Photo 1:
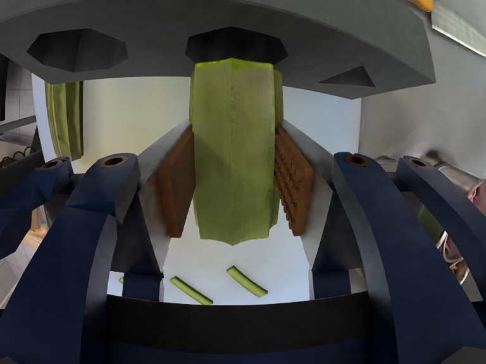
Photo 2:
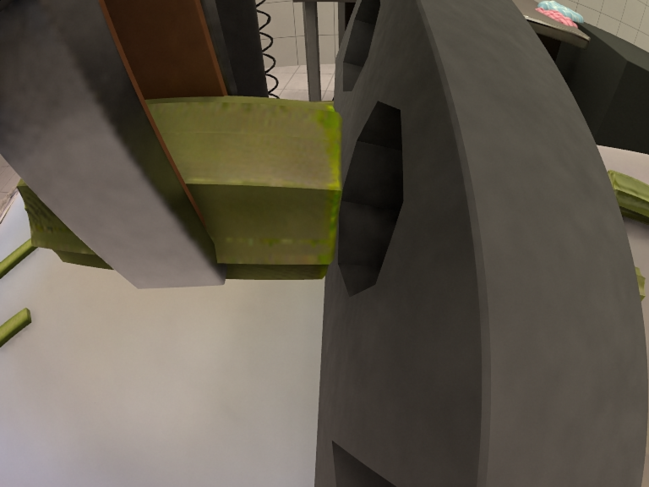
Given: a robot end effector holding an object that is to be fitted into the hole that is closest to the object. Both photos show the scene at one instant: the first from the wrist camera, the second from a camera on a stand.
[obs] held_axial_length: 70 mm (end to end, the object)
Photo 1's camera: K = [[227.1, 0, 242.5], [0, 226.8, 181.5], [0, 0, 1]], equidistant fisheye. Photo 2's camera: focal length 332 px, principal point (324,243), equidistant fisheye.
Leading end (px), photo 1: (234,69)
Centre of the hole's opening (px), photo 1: (234,53)
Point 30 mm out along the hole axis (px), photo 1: (233,120)
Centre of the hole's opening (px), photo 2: (363,196)
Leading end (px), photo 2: (331,190)
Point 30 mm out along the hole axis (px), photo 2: (232,175)
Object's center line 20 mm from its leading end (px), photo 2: (242,186)
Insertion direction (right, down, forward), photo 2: [0.97, 0.13, 0.20]
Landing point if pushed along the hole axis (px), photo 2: (363,196)
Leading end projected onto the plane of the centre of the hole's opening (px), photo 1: (234,53)

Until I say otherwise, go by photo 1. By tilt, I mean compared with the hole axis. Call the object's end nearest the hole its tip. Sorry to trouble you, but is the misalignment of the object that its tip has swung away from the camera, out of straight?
No
